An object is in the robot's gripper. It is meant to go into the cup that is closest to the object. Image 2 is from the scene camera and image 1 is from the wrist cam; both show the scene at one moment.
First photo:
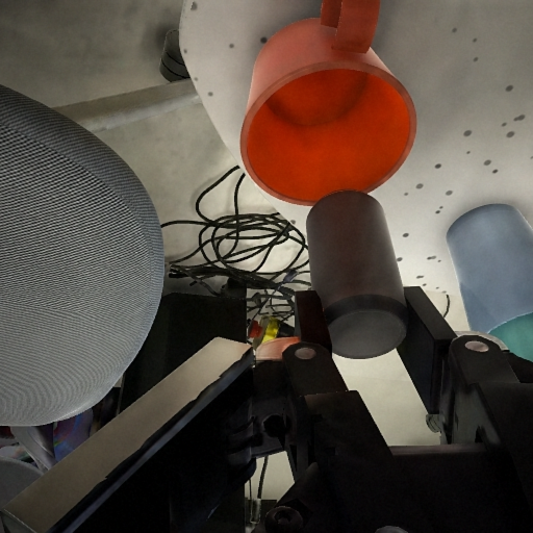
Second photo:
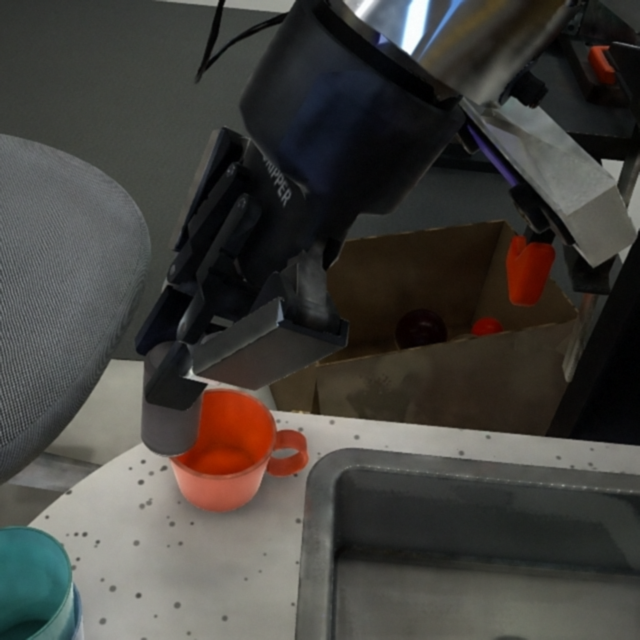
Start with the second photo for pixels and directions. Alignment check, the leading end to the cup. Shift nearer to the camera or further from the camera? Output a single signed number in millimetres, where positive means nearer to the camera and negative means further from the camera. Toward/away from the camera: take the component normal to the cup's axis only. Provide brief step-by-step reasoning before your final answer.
The second photo: leading end at (169, 438), cup at (220, 430)
The first photo: leading end at (344, 215), cup at (328, 143)
Let g be the gap along the axis, d the offset away from the second photo's camera, and s the offset to the right in the second photo
s ≈ -25.2 mm
In the second photo it looks -3.6 mm out along the axis: 0.61 g + 0.79 d + 0.04 s = -3.6
In the first photo it looks 25.8 mm out along the axis: 0.64 g - 0.28 d - 0.72 s = 25.8
Solving: g = 7.9 mm, d = -9.4 mm
So: -9.4
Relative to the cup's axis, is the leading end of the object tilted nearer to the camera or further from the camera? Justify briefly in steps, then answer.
If it were straight, the object would be seen about 37° from end-on
It's seen about 42° from end-on
Its tail end leans 42 - 37 = 5° further from the camera, so its leading end points nearer to the camera
So: Nearer
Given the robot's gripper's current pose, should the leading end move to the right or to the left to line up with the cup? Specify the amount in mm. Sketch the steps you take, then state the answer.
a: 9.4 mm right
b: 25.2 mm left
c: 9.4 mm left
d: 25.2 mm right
Leading end at (169, 438), cup at (220, 430)
Gap along the axis ≈ 7.9 mm
Pushed straight in, it lands at (170, 448)
Its miss has a component of 50.6 px to the left
Scale that way ≈ 2.01 px/mm
Offset = 50.6 / 2.01 = 25.2 mm
So: d
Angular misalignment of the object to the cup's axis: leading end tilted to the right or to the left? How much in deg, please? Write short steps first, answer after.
Leading end at (169, 438)
20 mm back along its center line: (171, 410)
If it were straight, that would be at (167, 412)
The difference has a component of 4.0 px to the right
At about 2.15 px/mm, that's 4.0 / 2.15 = 1.9 mm
Its tail end leans asin(1.9 / 20) = 5° that way, so its leading end points to the left
So: 5 degrees left
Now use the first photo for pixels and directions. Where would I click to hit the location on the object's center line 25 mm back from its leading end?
(352, 264)
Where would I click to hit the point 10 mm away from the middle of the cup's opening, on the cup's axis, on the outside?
(333, 163)
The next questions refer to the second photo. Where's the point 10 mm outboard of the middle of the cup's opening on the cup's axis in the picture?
(220, 418)
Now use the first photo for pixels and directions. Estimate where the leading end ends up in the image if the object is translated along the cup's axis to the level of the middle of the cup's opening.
(340, 200)
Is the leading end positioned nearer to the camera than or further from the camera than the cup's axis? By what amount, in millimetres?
26.9 mm further
